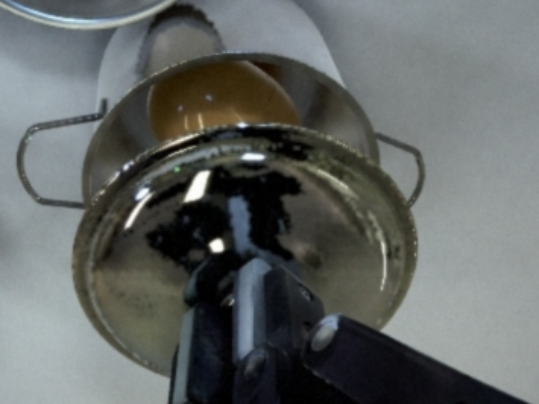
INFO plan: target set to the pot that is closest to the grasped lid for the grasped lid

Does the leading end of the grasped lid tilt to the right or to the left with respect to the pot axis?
right
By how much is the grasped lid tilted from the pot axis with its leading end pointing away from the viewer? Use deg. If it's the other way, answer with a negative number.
+1
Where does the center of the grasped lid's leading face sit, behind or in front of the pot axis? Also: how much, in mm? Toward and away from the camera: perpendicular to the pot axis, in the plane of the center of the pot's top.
0 mm
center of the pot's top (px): (233,190)
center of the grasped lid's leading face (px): (246,272)
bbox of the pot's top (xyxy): [83, 51, 380, 296]
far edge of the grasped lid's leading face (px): (265,384)
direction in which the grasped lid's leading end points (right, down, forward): [-0.06, -0.61, 0.79]
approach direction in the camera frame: [-0.10, -0.63, 0.77]
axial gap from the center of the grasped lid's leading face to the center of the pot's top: 39 mm
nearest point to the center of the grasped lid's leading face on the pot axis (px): (247,272)
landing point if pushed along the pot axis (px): (232,190)
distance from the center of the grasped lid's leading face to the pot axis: 0 mm
